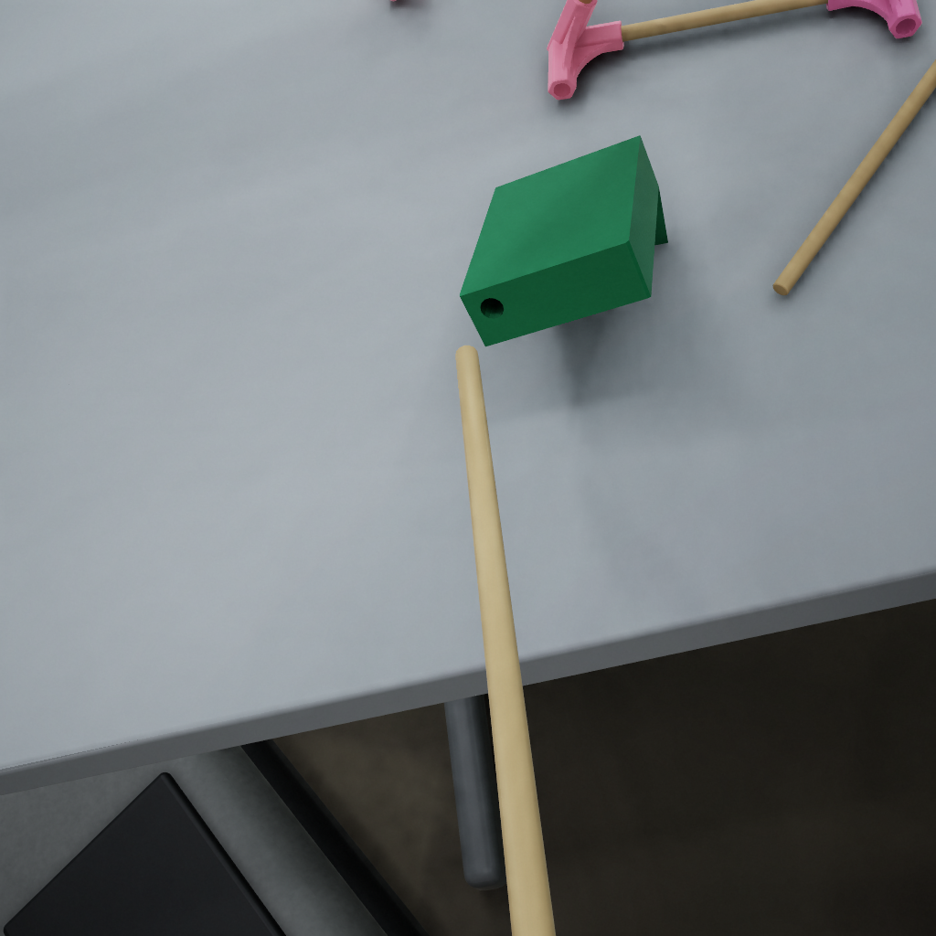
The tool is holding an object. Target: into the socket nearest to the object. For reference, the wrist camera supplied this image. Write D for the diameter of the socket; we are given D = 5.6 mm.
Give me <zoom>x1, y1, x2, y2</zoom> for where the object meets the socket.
<zoom>310, 210, 580, 480</zoom>
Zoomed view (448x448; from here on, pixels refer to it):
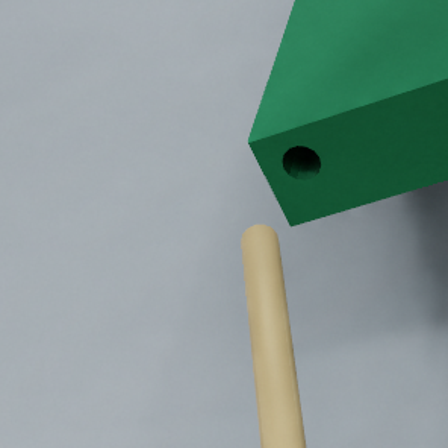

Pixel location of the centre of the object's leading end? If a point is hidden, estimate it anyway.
(259, 239)

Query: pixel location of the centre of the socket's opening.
(301, 163)

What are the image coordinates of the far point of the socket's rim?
(296, 179)

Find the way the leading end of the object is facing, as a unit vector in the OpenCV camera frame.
[-0.06, -0.59, 0.81]

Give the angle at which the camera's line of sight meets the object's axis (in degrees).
30°

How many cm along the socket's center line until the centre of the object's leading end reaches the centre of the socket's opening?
3.23 cm

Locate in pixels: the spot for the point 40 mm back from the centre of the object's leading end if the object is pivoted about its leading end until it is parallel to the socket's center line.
(197, 445)

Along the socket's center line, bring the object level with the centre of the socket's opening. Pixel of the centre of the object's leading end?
(298, 110)

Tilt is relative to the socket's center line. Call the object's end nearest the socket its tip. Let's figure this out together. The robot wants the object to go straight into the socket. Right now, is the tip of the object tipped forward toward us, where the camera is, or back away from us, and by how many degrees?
Back away from us, 7 degrees.

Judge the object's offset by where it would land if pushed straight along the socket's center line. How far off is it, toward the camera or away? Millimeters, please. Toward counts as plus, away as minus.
+8.1 mm

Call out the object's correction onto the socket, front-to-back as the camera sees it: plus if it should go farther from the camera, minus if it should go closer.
+8.1 mm

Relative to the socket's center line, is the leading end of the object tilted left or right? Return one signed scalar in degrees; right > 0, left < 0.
-12

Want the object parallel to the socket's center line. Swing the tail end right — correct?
no

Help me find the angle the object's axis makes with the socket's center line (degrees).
14°
